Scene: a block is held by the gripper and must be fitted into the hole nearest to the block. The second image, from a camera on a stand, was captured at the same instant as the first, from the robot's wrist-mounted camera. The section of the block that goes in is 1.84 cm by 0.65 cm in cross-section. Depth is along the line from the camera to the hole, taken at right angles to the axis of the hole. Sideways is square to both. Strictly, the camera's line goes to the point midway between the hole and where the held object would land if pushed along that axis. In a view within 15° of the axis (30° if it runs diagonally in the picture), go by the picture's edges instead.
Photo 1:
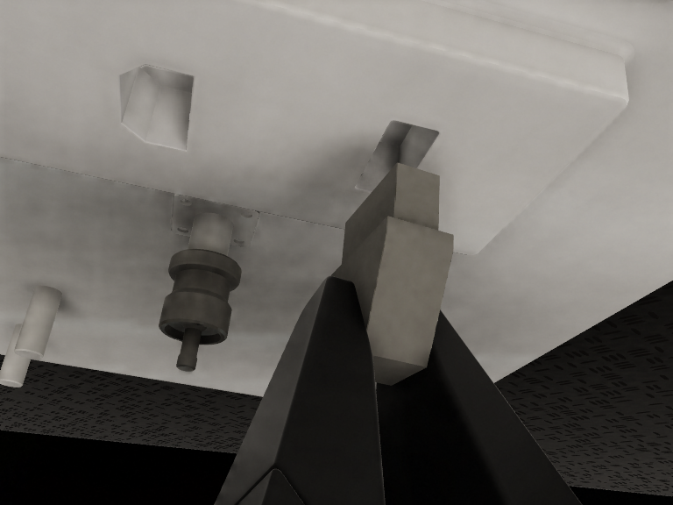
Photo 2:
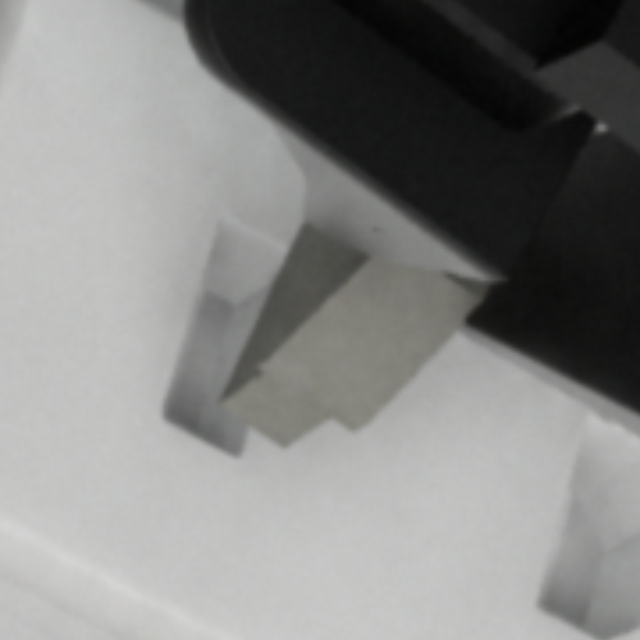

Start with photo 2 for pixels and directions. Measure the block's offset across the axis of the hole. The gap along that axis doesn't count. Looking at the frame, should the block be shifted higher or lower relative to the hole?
Higher
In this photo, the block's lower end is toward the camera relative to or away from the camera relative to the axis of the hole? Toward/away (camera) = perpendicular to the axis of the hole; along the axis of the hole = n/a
Toward
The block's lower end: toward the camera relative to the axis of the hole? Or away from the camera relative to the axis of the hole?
Toward
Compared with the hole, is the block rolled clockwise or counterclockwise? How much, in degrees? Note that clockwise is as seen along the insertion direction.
7.1° clockwise
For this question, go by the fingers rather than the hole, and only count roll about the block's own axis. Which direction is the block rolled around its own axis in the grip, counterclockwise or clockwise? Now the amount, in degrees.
1.5° counterclockwise
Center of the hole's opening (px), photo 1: (394, 162)
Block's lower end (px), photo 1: (389, 201)
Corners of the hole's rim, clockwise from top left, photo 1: (391, 120), (440, 132), (396, 198), (354, 188)
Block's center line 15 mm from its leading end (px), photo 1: (383, 294)
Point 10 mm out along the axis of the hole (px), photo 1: (390, 217)
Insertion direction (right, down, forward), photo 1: [0.10, -0.89, 0.46]
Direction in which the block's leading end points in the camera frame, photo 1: [0.09, -0.88, 0.46]
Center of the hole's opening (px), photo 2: (232, 336)
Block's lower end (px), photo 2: (292, 336)
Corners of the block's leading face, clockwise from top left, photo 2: (301, 224), (366, 270), (284, 449), (217, 404)
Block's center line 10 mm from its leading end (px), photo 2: (356, 292)
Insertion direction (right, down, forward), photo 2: [-0.51, 0.32, 0.80]
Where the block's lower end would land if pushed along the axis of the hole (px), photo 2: (235, 376)
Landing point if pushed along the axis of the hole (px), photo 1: (393, 149)
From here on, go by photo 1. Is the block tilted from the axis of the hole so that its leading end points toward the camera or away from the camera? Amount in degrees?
0.5° away
